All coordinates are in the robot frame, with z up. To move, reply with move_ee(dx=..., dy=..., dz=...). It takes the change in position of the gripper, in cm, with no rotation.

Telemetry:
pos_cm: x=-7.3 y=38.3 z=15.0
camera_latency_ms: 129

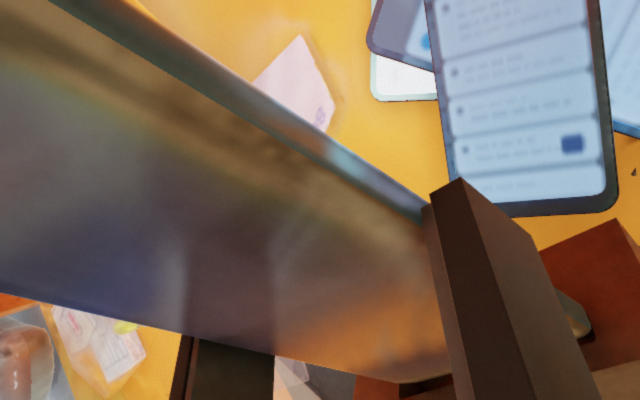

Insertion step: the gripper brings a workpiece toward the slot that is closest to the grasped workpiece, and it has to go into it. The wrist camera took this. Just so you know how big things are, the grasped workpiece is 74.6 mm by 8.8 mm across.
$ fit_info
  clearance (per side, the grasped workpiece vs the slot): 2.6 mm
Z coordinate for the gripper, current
15.0 cm
